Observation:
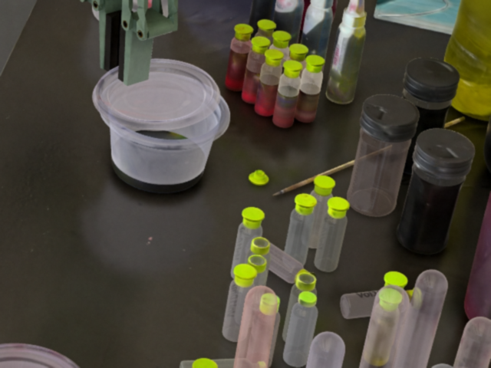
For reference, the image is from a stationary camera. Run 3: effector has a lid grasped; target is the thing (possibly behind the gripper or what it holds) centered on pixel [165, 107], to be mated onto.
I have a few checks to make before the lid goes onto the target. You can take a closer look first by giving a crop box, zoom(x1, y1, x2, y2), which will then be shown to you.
zoom(50, 0, 290, 240)
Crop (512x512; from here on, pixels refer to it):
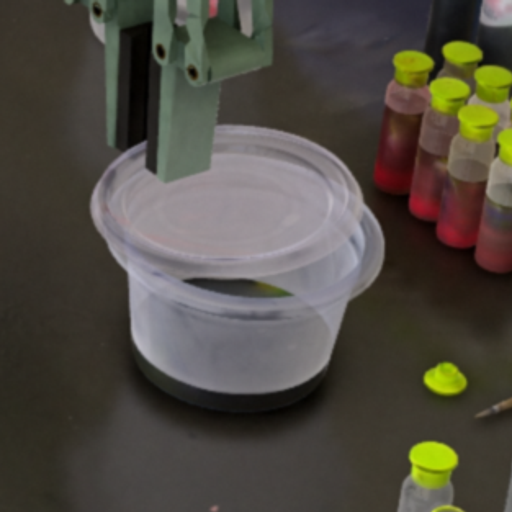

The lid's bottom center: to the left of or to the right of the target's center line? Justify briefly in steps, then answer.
Bottom at (227, 205), target at (245, 228)
Gap along the axis ≈ 8.4 mm
Pushed straight on, it lands at (225, 224)
Its miss has a component of 20.9 px to the left
Scale that way ≈ 2.69 px/mm
Offset = 20.9 / 2.69 = 7.8 mm
So: left

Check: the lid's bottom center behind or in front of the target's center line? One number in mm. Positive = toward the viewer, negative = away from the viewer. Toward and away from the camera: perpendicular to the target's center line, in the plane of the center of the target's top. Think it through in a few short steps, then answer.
Bottom at (227, 205), target at (245, 228)
Gap along the axis ≈ 8.4 mm
Pushed straight on, it lands at (225, 224)
Its miss has a component of 1.1 px away from the viewer
Scale that way ≈ 1.47 px/mm
Offset = 1.1 / 1.47 = 0.7 mm
So: -0.7

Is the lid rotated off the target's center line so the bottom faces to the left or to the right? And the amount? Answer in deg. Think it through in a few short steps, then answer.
Bottom at (227, 205)
10 mm back along its center line: (227, 183)
If it were straight, that would be at (230, 183)
The difference has a component of 3.1 px to the left
At about 2.72 px/mm, that's 3.1 / 2.72 = 1.1 mm
Its rear end leans asin(1.1 / 10) = 6° that way, so its bottom points to the right
So: right, 6 degrees

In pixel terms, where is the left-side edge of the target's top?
(105, 210)

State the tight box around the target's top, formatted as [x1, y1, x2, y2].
[106, 152, 384, 309]

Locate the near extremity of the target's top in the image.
(236, 307)

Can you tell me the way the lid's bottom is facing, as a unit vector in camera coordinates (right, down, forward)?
[-0.02, 0.81, 0.58]
